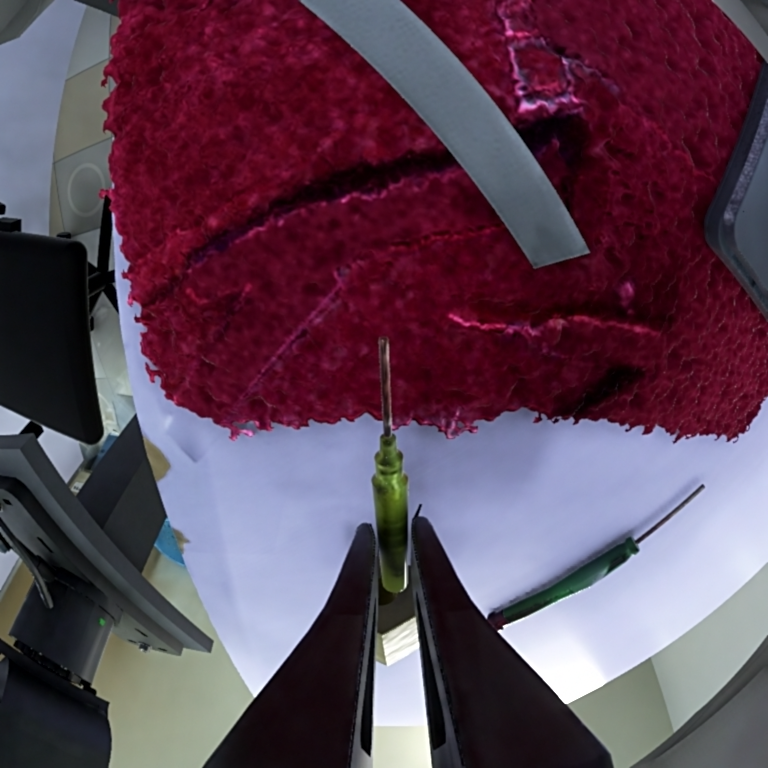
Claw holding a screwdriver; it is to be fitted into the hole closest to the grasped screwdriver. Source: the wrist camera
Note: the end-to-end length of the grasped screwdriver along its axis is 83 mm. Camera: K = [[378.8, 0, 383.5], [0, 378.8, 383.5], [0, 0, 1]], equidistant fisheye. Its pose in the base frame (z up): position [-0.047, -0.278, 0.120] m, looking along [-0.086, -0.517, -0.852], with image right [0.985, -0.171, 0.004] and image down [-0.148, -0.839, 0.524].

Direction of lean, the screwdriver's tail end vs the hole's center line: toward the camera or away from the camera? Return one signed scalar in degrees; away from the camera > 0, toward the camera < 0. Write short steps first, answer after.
If it were straight, the screwdriver would be seen about 28° from end-on
It's seen about 31° from end-on
Its tail end leans 31 - 28 = 3° away from the camera, so its leading end points toward the camera
=> 3
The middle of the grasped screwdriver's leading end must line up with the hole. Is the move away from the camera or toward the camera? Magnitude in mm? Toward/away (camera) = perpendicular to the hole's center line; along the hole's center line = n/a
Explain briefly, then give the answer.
Leading end at (395,583), hole at (380,591)
Gap along the axis ≈ 13.3 mm
Pushed straight in, it lands at (396,600)
Its miss has a component of 9.8 px toward the camera
Scale that way ≈ 2.42 px/mm
Offset = 9.8 / 2.42 = 4.0 mm
=> Away, 4.0 mm
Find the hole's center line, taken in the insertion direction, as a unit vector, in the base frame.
[-0.12, -0.99, 0.00]
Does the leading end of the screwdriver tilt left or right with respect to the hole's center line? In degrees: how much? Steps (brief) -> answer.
Leading end at (395,583)
50 mm back along its center line: (389,470)
If it were straight, that would be at (388,478)
The difference has a component of 2.1 px right
At about 4.36 px/mm, that's 2.1 / 4.36 = 0.5 mm
Its tail end leans asin(0.5 / 50) = 1° that way, so its leading end points left
=> Left, 1°
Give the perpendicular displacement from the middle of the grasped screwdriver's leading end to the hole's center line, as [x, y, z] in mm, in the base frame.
[-5.3, 0.6, -3.6]
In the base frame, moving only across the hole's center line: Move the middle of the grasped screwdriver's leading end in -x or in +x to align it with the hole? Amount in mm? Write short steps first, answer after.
Move right ≈ -5.1 mm, along [0.99, -0.12, -0.08]
Move away from the camera ≈ 4.0 mm, along [-0.07, 0.01, -1.00]
x: -5.1 × 0.99 + 4.0 × -0.07 = -5.3 mm
=> -x, 5.3 mm
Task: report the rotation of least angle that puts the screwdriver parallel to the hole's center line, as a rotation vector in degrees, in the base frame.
[3, 0, 0]
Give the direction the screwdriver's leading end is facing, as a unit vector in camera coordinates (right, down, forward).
[0.05, 0.88, 0.48]
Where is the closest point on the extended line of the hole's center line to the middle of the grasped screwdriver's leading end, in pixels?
(378,574)
